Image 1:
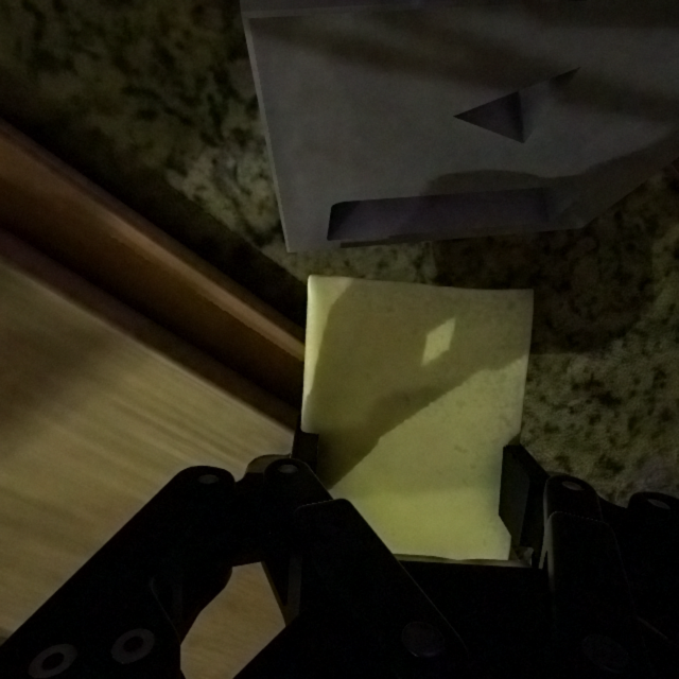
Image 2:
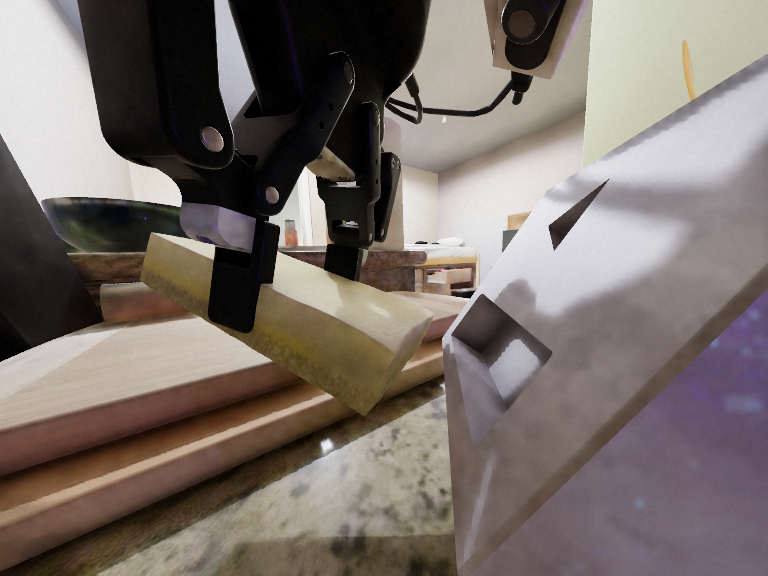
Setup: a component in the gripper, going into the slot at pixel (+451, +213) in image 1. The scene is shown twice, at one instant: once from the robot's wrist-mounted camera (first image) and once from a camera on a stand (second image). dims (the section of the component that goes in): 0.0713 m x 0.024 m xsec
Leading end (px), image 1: [416, 283]
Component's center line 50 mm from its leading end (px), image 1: [405, 433]
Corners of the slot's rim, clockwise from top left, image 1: [329, 202], [597, 181], [550, 222], [327, 240]
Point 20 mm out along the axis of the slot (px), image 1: [462, 279]
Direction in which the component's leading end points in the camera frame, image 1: [0.06, -1.00, -0.05]
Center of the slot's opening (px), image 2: [478, 338]
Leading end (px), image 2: [414, 349]
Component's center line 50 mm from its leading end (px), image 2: [315, 303]
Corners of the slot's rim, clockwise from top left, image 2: [481, 292], [559, 350], [472, 450], [450, 334]
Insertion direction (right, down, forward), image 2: [0.84, 0.54, -0.13]
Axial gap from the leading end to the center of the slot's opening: 15 mm
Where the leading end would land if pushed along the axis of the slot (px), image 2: [445, 370]
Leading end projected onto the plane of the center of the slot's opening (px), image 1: [410, 241]
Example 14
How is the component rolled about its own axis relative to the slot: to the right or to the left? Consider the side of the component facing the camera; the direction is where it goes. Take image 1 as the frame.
Left
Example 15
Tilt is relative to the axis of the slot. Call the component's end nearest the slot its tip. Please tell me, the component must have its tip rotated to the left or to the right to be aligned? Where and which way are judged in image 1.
To the left.
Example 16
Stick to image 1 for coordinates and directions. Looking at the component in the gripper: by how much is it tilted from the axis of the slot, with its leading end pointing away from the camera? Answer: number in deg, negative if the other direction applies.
-10
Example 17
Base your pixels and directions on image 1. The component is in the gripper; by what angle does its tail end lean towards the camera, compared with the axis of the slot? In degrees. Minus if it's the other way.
-10
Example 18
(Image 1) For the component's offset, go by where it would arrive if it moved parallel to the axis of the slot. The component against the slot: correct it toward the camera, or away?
toward the camera
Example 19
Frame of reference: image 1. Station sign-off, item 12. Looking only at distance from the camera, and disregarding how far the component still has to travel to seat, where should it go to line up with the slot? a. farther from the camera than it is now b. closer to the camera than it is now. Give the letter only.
b
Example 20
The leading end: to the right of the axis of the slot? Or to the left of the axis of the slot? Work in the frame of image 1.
Left
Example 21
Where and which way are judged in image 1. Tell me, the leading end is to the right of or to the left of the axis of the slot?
Left
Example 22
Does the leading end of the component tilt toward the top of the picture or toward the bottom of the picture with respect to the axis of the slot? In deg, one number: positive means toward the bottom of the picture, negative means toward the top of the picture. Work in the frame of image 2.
-10
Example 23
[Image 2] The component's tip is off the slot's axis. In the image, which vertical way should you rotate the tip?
Down
